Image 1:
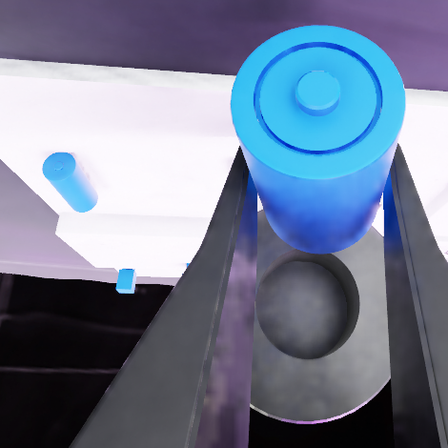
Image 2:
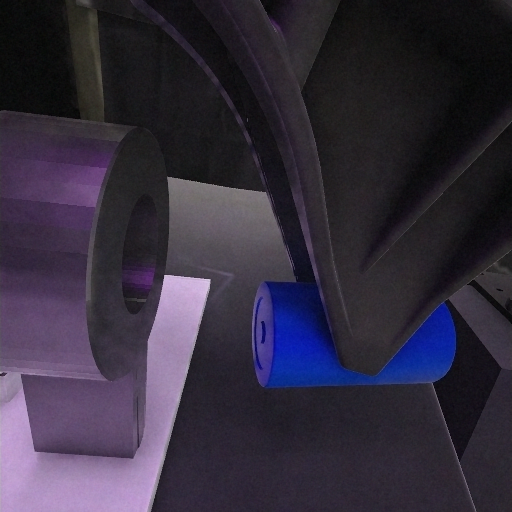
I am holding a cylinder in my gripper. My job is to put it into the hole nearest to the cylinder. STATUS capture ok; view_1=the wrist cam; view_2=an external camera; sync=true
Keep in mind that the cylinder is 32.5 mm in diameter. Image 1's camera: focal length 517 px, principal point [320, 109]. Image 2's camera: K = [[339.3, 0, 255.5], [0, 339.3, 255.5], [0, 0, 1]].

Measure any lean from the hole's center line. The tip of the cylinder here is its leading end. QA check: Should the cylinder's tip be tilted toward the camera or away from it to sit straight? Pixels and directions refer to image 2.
The tip should be tilted 8° away from the camera.

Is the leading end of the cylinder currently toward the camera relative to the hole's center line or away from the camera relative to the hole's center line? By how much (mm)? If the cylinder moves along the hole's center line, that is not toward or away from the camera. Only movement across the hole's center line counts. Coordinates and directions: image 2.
11.7 mm away

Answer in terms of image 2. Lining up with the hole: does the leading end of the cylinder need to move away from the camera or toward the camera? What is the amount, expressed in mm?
11.7 mm toward

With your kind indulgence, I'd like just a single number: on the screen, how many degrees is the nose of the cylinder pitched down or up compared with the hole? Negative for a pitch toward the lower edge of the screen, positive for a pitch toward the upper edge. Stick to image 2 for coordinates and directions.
-4°

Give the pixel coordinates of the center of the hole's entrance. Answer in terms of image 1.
[308, 300]

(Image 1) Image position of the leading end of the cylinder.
[321, 196]

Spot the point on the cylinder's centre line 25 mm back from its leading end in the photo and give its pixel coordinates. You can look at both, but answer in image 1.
[320, 162]

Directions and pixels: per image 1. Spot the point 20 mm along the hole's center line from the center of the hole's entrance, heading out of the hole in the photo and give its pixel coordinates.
[316, 291]

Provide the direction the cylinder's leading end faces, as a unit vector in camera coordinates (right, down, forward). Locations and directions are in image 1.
[0.01, 0.47, 0.88]

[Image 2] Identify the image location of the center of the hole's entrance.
[142, 254]

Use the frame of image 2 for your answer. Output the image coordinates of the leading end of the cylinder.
[259, 332]

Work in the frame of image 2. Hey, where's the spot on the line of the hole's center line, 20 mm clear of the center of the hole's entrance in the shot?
[212, 261]

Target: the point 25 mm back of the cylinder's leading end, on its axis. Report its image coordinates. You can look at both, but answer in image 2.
[333, 333]

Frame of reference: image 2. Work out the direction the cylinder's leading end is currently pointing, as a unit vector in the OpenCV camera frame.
[-0.98, -0.05, -0.19]

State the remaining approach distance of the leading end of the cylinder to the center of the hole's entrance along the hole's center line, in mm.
36.5 mm

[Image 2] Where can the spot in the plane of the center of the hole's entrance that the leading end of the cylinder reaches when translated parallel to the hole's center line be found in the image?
[143, 322]

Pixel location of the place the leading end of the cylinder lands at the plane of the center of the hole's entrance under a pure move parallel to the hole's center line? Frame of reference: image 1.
[306, 229]
